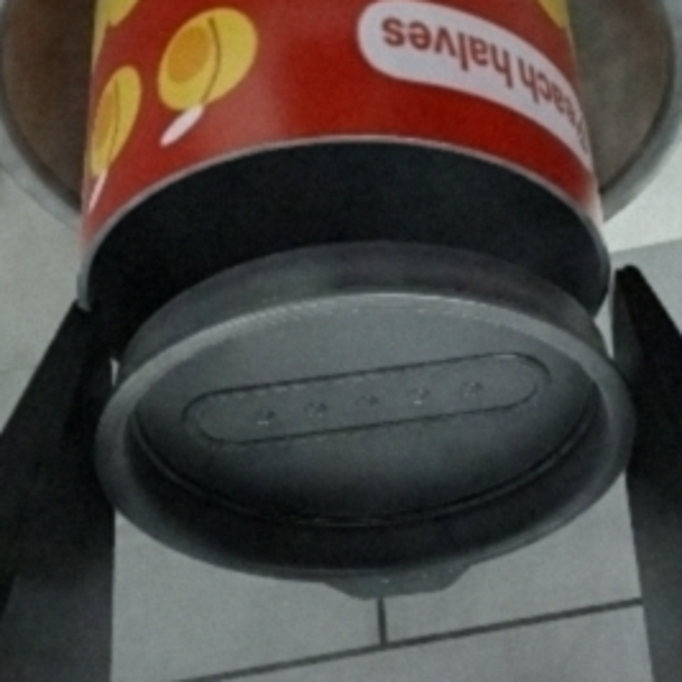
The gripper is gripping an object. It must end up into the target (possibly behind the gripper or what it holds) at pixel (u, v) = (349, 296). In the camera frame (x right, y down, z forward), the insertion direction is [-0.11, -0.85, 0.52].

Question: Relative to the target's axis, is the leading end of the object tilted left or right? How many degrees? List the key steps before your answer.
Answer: Leading end at (366, 392)
10 mm back along its center line: (370, 460)
If it were straight, that would be at (371, 463)
The difference has a component of 0.8 px left
At about 8.29 px/mm, that's 0.8 / 8.29 = 0.1 mm
Its back end leans asin(0.1 / 10) = 1° that way, so its leading end points right
Answer: 1 degree right
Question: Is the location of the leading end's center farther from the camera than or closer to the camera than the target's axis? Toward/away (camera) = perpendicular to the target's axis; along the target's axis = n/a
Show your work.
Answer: Leading end at (366, 392), target at (349, 296)
Gap along the axis ≈ 9.0 mm
Pushed straight in, it lands at (362, 330)
Its miss has a component of 35.3 px farther from the camera
Scale that way ≈ 4.24 px/mm
Offset = 35.3 / 4.24 = 8.3 mm
Answer: Farther
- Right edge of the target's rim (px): (600, 280)
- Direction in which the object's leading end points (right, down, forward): [-0.10, -0.80, 0.59]
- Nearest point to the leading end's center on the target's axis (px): (353, 359)
